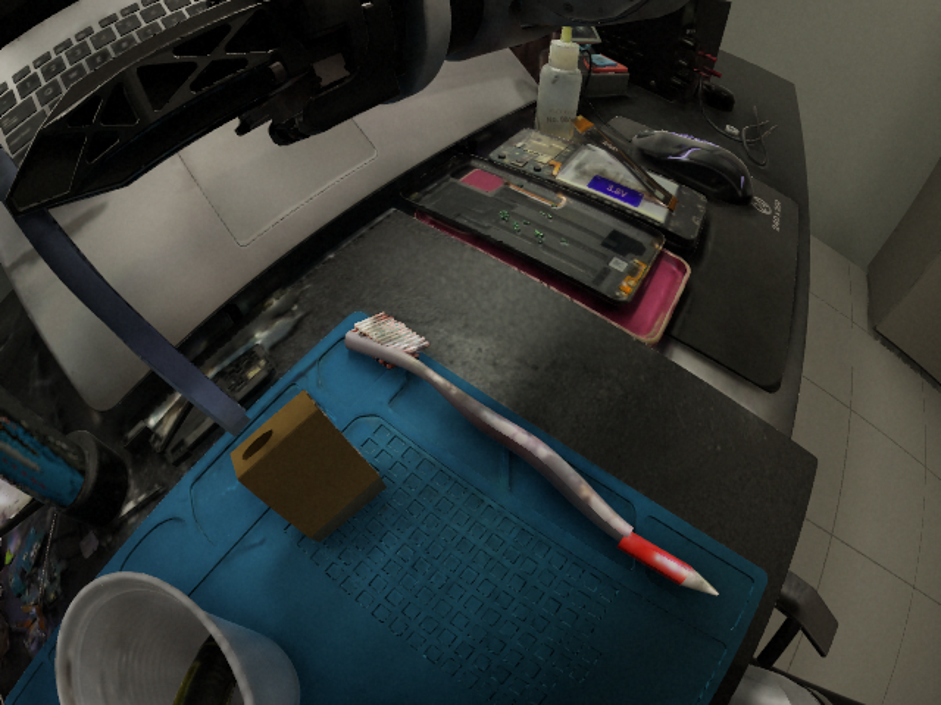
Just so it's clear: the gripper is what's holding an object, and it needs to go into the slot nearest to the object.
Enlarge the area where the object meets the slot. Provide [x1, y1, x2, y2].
[170, 320, 340, 490]
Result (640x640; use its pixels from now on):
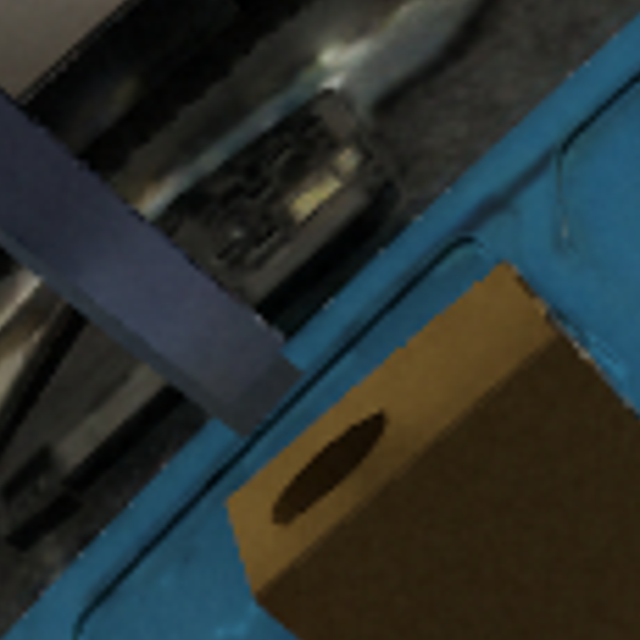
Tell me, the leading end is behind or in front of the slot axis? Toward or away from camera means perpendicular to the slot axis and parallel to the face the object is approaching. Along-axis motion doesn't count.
In front
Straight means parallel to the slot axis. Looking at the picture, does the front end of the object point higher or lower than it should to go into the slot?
higher
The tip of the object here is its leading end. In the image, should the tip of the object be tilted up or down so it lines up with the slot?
down
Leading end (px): (273, 403)
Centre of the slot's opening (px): (328, 467)
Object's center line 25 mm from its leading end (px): (54, 217)
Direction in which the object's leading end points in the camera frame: [0.39, 0.64, 0.66]
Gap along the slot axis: 9 mm
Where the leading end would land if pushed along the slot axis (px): (343, 473)
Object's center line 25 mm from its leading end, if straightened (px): (73, 189)
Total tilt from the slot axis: 6 deg
